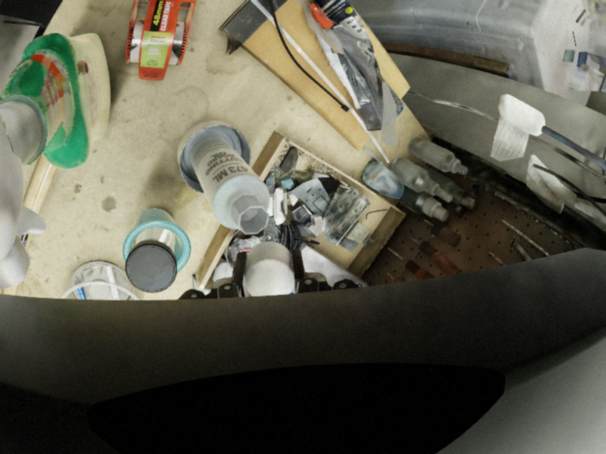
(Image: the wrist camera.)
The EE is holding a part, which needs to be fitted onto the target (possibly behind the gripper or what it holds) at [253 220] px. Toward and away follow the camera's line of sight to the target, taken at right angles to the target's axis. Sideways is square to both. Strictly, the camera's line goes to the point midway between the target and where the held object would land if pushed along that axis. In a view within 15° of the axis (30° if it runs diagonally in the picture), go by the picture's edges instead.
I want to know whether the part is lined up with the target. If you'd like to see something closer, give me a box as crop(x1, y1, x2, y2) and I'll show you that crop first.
crop(200, 160, 340, 300)
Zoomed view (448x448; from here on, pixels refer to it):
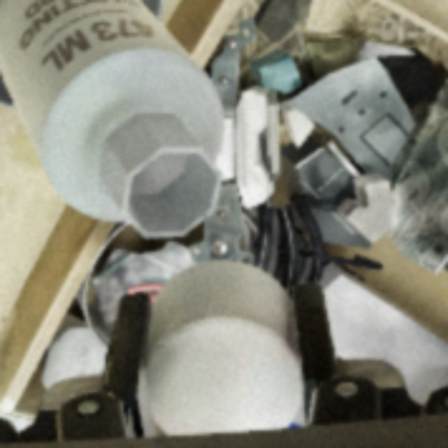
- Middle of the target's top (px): (172, 193)
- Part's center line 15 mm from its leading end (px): (223, 361)
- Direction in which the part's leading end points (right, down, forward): [-0.09, -0.39, 0.91]
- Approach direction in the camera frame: [-0.46, -0.51, 0.73]
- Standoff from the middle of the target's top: 39 mm
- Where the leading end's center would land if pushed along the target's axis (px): (164, 232)
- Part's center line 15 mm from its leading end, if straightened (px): (250, 368)

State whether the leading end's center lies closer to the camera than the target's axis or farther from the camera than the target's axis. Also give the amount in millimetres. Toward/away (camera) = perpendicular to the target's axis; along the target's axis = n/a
9 mm farther

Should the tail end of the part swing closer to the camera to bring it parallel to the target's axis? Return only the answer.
No

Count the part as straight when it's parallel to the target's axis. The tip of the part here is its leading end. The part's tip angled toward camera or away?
away

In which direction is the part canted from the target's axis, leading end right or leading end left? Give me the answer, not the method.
Right

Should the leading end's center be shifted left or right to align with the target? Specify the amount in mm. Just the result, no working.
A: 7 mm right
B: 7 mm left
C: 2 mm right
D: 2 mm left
A
